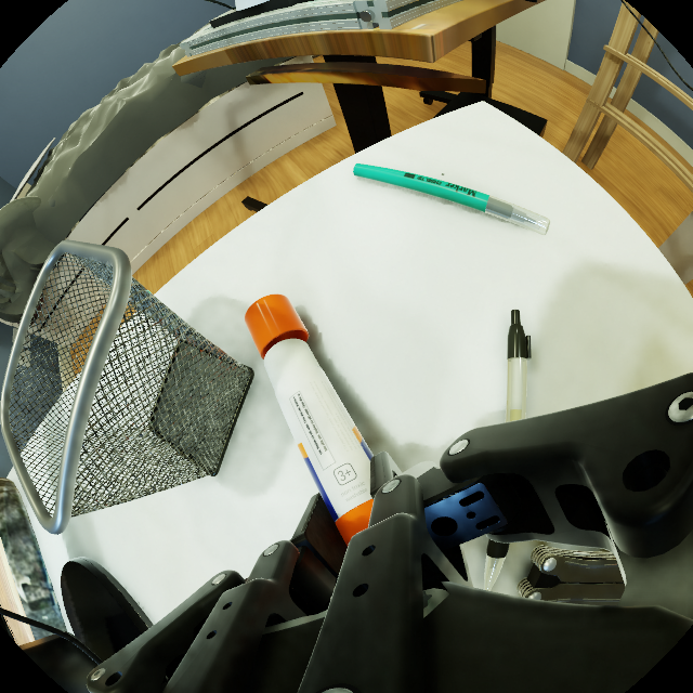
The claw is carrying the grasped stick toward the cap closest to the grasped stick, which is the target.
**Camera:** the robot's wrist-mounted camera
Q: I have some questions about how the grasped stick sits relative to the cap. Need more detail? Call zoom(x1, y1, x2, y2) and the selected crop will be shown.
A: zoom(190, 320, 450, 580)
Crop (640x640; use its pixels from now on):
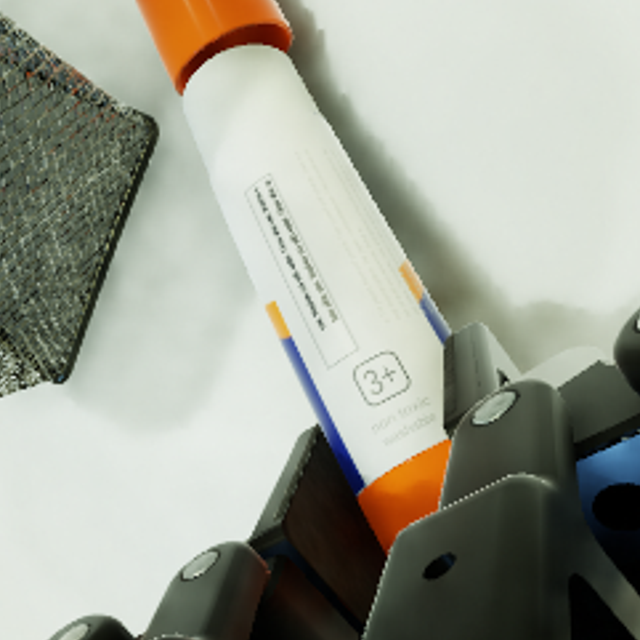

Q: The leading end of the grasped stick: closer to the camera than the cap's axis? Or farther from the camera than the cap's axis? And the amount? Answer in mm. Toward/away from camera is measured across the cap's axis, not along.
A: 2 mm farther

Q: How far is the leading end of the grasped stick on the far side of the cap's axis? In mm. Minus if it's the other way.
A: 2

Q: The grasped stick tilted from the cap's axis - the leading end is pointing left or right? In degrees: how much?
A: 1.6° right

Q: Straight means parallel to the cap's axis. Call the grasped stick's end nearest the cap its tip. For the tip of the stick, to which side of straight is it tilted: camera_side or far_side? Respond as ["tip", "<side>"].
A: ["tip", "far_side"]

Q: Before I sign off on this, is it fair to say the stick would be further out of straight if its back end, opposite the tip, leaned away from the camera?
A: No

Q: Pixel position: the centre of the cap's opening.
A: [235, 62]

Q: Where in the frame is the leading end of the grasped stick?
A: [239, 90]

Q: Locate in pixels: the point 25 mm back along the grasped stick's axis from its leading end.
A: [283, 180]

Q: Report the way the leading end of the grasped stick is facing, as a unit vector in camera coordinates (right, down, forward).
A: [-0.45, -0.65, 0.61]

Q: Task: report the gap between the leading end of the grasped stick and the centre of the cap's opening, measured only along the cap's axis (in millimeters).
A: 5

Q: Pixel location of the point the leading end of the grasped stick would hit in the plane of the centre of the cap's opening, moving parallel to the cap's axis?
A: [229, 71]
